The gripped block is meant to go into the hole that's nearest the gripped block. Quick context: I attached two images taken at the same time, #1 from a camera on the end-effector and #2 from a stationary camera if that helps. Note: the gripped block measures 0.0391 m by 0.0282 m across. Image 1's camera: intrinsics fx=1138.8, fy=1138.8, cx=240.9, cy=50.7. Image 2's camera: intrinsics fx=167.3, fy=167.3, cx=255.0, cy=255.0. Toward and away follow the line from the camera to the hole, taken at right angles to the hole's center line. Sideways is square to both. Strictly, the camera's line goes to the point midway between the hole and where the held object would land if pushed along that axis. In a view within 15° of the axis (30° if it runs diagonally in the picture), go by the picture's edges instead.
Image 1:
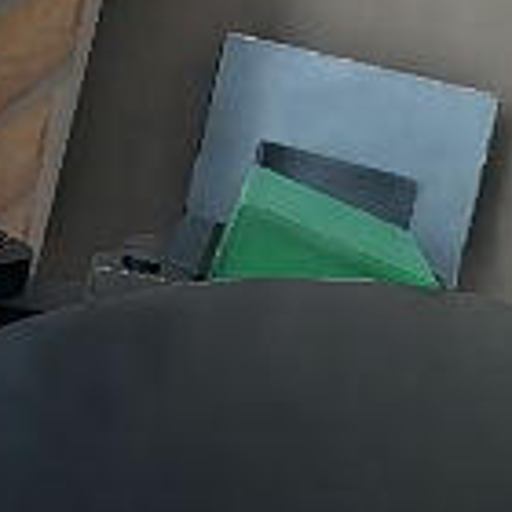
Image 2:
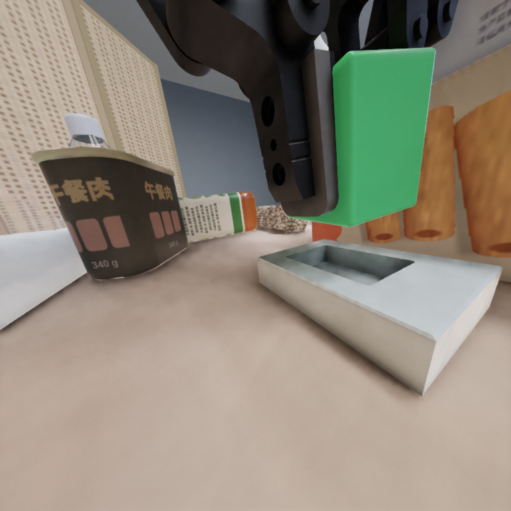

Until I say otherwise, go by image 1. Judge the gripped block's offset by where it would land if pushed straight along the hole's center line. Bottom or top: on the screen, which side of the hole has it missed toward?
bottom
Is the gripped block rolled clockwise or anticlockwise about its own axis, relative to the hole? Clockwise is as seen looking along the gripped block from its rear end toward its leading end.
clockwise
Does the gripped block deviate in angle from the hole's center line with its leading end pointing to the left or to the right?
left
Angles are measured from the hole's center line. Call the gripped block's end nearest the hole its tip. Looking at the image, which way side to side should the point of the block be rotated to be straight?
Right
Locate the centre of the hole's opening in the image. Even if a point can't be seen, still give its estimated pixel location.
(313, 267)
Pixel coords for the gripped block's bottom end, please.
(285, 305)
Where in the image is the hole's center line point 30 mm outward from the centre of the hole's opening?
(292, 307)
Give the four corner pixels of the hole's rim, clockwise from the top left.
(259, 139), (420, 179), (368, 398), (210, 353)
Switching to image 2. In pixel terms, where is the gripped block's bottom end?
(338, 213)
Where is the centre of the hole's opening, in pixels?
(340, 258)
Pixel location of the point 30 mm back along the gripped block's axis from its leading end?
(335, 129)
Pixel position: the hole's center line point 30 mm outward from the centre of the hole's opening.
(343, 184)
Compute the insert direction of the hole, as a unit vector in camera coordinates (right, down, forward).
[0.11, 0.95, 0.29]
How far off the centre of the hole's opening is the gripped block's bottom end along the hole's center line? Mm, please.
19.0 mm
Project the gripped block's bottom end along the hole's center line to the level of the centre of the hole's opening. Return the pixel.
(337, 256)
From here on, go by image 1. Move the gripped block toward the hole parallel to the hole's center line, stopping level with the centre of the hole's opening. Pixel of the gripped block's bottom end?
(299, 280)
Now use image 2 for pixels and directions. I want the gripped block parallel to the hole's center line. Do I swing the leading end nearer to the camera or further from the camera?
nearer
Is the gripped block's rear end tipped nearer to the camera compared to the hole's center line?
yes
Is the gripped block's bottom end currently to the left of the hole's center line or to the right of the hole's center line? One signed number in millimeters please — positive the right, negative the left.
-1.3
